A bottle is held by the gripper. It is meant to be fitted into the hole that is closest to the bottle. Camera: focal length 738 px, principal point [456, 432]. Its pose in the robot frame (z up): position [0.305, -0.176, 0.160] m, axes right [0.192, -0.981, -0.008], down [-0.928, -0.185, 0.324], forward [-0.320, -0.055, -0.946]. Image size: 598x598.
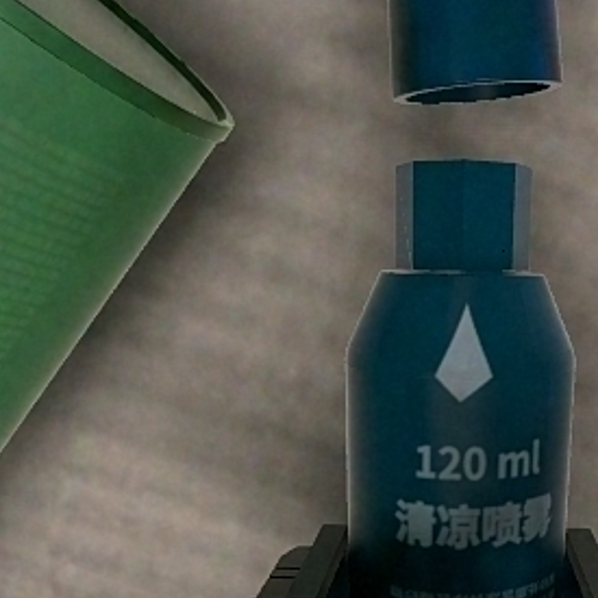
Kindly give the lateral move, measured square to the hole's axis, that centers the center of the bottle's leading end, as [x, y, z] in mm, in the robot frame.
[0.9, -3.0, -2.0]

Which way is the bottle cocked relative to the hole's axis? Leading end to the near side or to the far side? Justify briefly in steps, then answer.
If it were straight, the bottle would be seen about 89° from end-on
It's seen about 84° from end-on
Its tail end leans 89 - 84 = 5° to the near side, so its leading end points to the far side
So: far side

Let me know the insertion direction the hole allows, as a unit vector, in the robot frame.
[0.96, 0.27, 0.00]

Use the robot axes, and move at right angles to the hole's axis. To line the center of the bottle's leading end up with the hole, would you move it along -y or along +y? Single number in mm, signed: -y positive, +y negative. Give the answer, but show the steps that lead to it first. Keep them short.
Move right ≈ 3.1 mm, along [0.27, -0.96, 0.01]
Move to the far side ≈ 2.0 mm, along [0.00, -0.01, -1.00]
y: 3.1 × -0.96 + 2.0 × -0.01 = -3.0 mm
So: 3.0

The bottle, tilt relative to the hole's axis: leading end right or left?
right

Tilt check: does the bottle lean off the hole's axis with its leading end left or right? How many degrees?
6 deg right

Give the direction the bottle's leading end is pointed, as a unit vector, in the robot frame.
[0.98, 0.17, -0.09]

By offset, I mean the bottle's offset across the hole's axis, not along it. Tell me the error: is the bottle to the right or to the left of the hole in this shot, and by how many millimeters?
To the left, 3.1 millimeters

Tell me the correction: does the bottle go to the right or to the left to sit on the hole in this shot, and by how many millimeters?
To the right, 3.1 millimeters
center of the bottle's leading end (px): [464, 167]
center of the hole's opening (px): [477, 93]
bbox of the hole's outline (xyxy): [406, 82, 550, 103]
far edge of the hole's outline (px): [476, 100]
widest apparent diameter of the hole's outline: 145 px
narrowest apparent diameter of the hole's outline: 16 px
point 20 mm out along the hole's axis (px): [485, 214]
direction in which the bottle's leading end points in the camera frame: [0.02, -0.97, -0.24]
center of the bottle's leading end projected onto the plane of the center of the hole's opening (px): [458, 93]
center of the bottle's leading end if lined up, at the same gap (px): [481, 166]
